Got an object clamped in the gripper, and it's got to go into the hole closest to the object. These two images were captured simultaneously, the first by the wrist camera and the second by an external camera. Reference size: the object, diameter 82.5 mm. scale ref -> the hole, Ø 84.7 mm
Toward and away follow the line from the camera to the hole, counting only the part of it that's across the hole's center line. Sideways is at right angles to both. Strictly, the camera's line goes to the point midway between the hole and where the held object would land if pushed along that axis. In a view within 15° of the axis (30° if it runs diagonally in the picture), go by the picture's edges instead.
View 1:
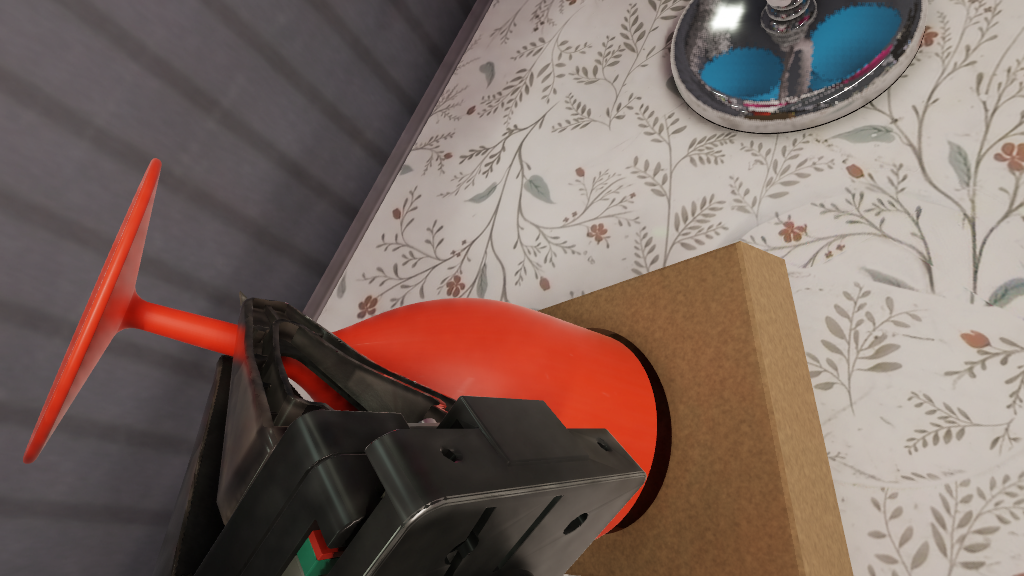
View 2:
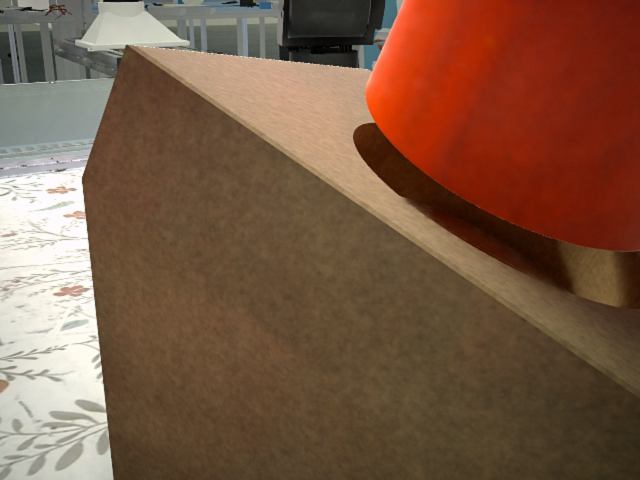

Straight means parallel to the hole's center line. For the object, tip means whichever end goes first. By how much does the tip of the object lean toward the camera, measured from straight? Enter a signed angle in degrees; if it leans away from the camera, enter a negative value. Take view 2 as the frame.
-11°
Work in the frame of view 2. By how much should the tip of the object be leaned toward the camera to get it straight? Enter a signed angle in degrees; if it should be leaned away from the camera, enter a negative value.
11°
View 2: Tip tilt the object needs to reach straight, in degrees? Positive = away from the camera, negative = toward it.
-11°
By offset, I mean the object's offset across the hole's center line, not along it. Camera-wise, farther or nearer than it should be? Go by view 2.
Farther
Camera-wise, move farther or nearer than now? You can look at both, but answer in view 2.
Nearer
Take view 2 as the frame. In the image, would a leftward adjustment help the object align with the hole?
No
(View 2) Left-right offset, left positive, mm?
4.4 mm
